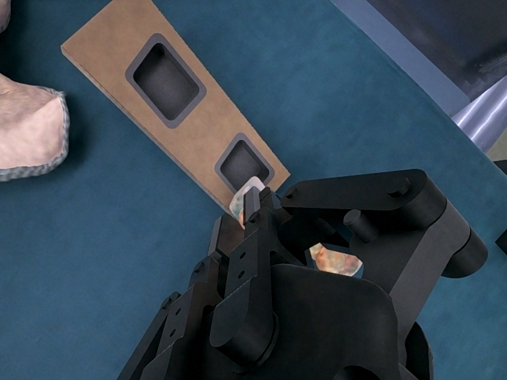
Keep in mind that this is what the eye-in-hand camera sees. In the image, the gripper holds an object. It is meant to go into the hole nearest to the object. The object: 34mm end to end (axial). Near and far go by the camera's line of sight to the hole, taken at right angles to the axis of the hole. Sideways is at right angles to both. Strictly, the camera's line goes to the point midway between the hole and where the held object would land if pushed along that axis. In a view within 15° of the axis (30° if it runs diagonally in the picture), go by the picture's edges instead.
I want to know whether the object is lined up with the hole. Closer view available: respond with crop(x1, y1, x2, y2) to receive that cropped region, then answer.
crop(150, 100, 310, 260)
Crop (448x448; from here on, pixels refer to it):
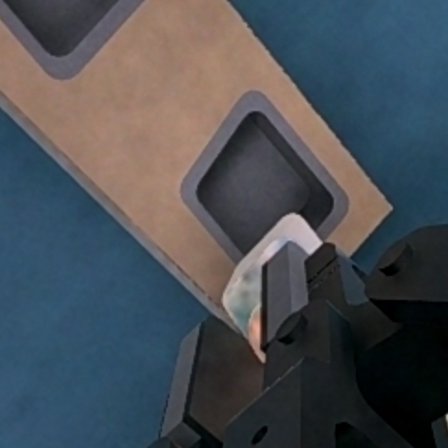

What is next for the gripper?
Tilt the object's rear end 17° toward the top of the picture and 28° away from the viewer, pivoting on its leading end. Shift the object 14 mm toward the top of the picture and 13 mm toward the viewer. Then slide it straight in.

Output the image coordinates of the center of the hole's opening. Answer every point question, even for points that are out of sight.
(263, 197)

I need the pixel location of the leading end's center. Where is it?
(298, 287)

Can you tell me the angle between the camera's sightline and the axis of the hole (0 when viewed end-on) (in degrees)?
29°

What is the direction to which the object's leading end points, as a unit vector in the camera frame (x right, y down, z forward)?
[0.09, -0.28, 0.95]

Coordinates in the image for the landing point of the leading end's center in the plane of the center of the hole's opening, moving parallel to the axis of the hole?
(278, 276)

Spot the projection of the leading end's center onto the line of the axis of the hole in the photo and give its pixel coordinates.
(282, 206)
